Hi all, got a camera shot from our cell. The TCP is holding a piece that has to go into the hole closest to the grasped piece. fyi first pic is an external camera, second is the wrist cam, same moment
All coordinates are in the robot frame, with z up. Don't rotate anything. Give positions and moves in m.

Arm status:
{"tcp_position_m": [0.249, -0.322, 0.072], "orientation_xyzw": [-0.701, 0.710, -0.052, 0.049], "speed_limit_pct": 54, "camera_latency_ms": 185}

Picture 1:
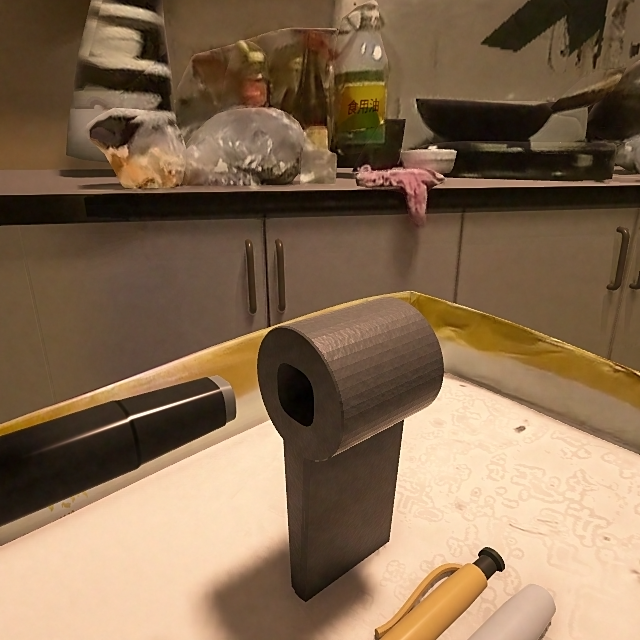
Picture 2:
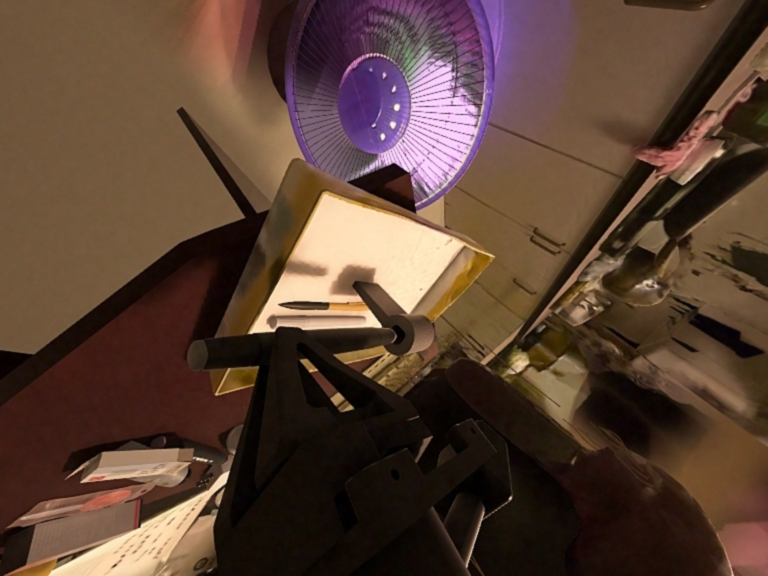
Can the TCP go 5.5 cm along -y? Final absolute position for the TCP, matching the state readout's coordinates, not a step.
[0.249, -0.377, 0.072]
